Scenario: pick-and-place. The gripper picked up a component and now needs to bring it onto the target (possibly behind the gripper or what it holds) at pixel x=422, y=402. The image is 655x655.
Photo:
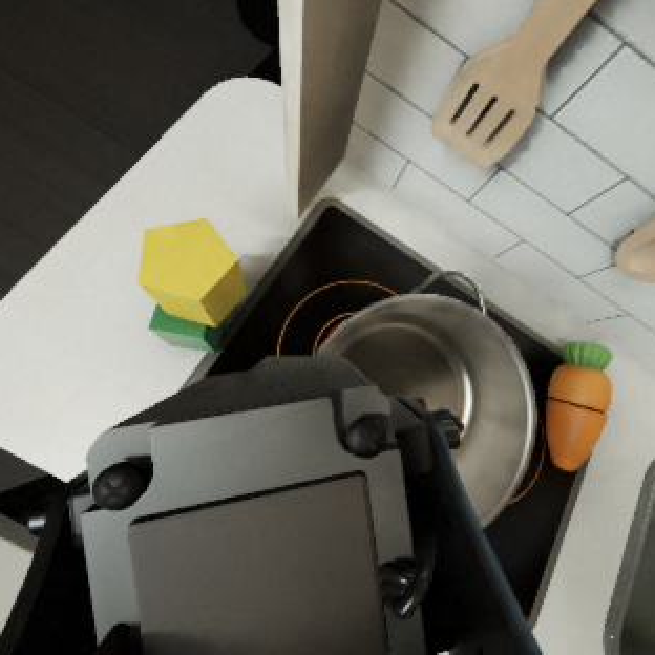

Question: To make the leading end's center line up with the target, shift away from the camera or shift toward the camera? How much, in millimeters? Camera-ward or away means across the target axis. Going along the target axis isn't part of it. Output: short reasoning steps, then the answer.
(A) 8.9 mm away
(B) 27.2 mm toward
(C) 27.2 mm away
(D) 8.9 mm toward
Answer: Leading end at (393,399), target at (422,402)
Gap along the axis ≈ 18.6 mm
Pushed straight on, it lands at (384,398)
Its miss has a component of 37.5 px toward the camera
Scale that way ≈ 1.38 px/mm
Offset = 37.5 / 1.38 = 27.2 mm
So: C

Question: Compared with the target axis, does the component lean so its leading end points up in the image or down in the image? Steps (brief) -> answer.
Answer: Leading end at (393,399)
10 mm back along its center line: (397,403)
If it were straight, that would be at (398,400)
The difference has a component of 2.6 px down in the image
At about 1.71 px/mm, that's 2.6 / 1.71 = 1.5 mm
Its rear end leans asin(1.5 / 10) = 9° that way, so its leading end points up in the image
So: up

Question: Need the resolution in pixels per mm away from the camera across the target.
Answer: 1.3
